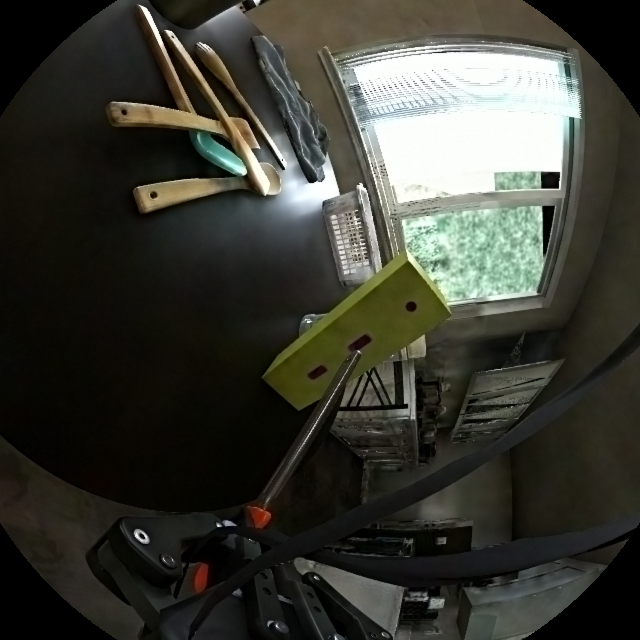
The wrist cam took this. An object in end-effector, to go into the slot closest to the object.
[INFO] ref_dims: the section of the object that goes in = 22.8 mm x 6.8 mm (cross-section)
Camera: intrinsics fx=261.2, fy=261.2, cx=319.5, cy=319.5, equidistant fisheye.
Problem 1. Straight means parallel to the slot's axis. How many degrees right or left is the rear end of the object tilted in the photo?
9° left.

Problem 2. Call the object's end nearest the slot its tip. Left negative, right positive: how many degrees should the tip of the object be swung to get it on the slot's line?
-9°

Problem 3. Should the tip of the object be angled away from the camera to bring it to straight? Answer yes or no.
yes

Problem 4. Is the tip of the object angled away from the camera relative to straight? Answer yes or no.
no

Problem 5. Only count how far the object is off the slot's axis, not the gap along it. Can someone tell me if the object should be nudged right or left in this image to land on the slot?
It should be nudged right.

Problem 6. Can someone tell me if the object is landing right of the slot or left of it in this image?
It's landing left of it.

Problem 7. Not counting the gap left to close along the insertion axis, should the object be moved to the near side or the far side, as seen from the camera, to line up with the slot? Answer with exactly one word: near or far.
near

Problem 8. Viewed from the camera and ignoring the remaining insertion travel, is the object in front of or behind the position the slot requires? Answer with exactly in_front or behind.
behind
